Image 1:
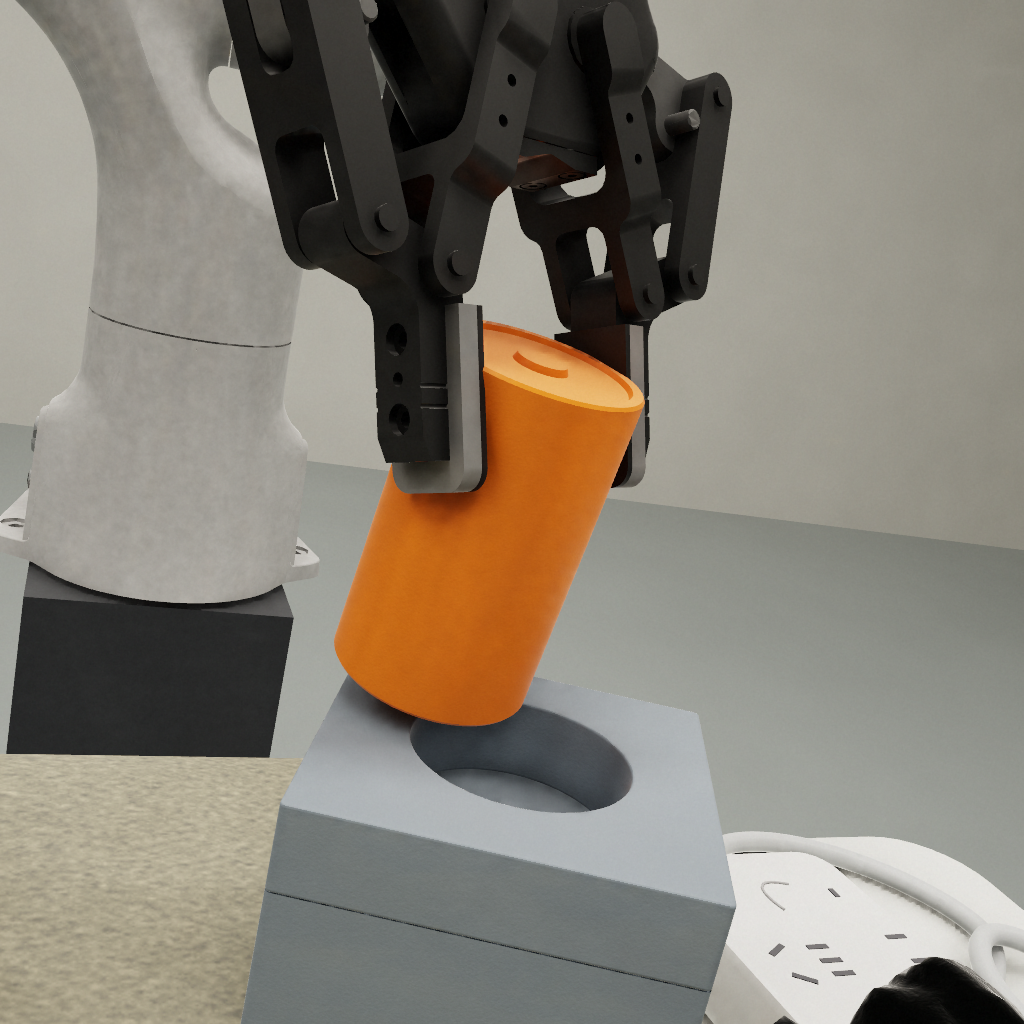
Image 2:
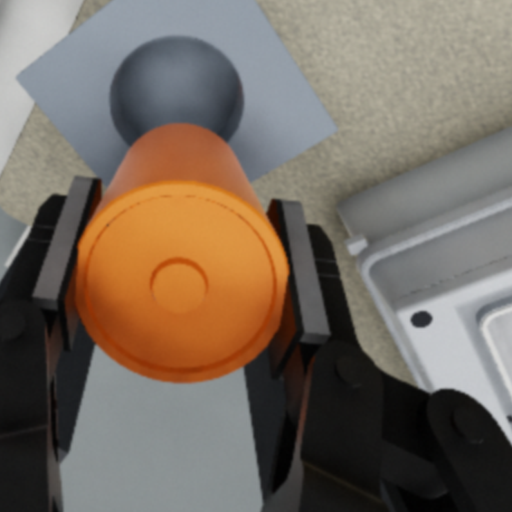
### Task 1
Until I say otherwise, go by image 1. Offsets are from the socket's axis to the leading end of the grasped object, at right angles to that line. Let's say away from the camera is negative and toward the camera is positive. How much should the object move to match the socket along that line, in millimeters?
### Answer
+16.2 mm
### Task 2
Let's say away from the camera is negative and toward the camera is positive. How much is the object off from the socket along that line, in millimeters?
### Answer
-16.2 mm
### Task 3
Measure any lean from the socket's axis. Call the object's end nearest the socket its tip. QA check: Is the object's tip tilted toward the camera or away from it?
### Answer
The tip is tilted 6° away from the camera.
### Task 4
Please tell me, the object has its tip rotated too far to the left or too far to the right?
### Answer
Too far to the left.
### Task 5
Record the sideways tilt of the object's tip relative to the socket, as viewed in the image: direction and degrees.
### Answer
Left, 8°
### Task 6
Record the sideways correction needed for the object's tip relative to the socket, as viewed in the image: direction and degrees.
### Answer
Right, 8°
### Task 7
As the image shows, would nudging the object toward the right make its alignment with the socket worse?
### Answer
No
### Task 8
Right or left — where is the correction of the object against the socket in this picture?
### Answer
Right
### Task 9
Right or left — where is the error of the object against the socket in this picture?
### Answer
Left
